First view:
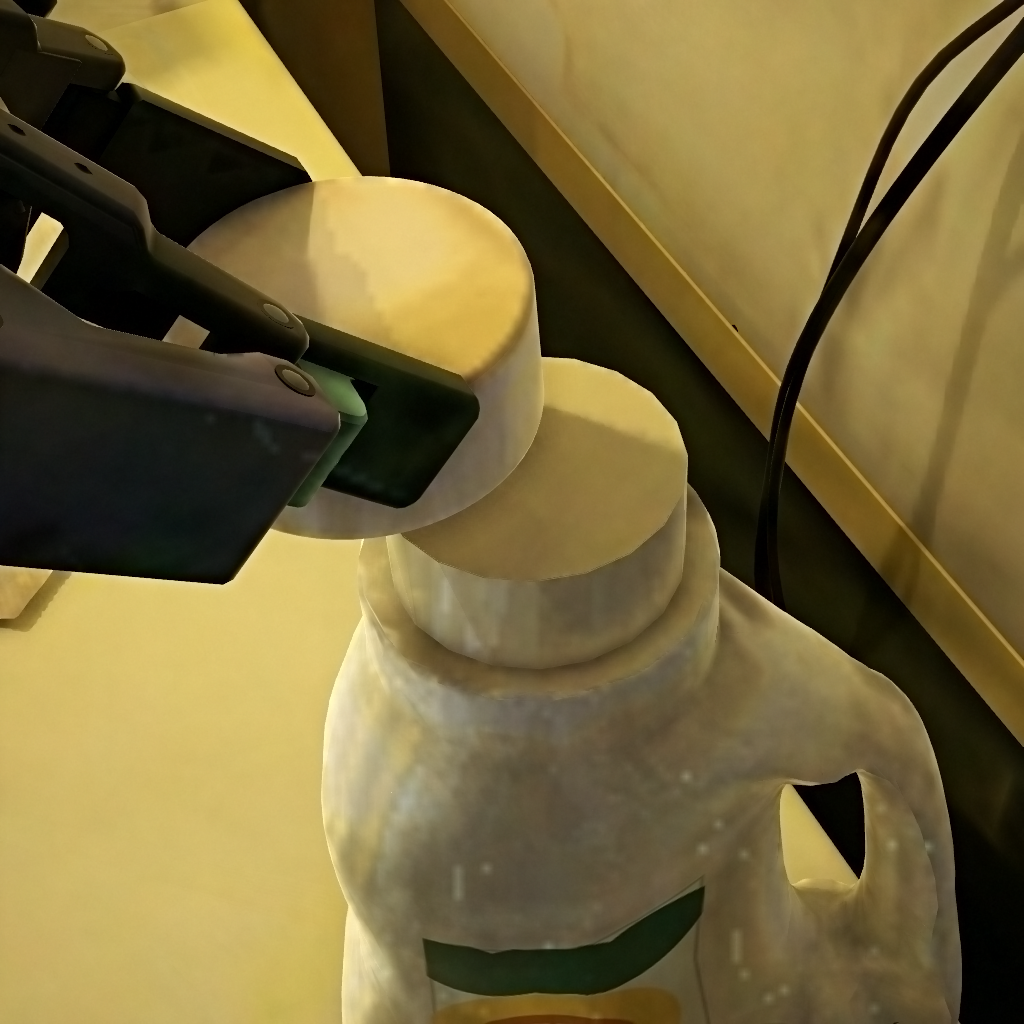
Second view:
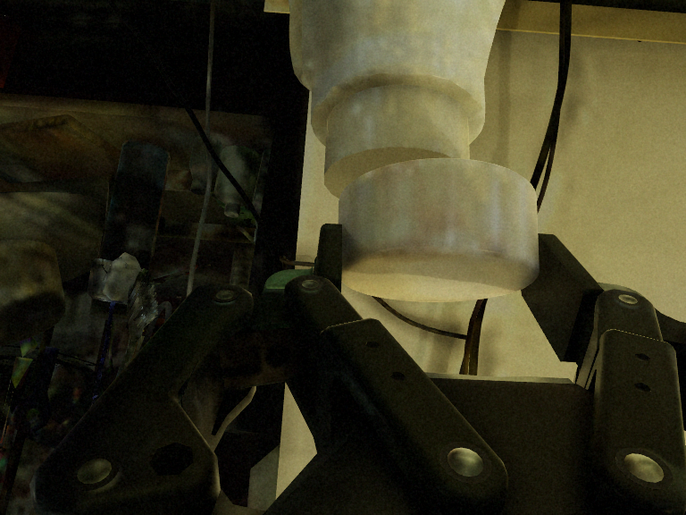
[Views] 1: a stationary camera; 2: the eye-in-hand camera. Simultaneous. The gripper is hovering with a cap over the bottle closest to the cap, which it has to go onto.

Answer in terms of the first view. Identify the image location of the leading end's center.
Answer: (361, 408)
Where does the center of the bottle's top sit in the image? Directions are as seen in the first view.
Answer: (530, 461)
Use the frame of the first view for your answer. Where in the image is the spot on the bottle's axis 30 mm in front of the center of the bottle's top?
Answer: (523, 336)
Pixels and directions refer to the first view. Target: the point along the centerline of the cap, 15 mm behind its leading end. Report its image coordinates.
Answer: (352, 342)
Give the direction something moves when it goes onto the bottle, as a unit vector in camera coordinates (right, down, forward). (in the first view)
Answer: [0.05, 0.67, 0.74]
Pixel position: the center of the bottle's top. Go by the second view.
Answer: (396, 183)
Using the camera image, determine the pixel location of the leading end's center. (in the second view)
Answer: (434, 201)
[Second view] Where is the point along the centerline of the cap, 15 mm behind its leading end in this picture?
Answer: (434, 245)
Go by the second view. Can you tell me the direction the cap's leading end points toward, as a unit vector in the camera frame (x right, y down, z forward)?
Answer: [0.04, -0.95, 0.30]
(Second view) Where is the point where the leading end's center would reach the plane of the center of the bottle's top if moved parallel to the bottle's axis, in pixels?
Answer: (433, 150)
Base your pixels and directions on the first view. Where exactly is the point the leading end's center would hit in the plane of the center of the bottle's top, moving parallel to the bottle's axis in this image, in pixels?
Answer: (373, 484)
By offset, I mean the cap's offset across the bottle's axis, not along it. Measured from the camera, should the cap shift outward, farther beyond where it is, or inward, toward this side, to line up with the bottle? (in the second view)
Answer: Outward
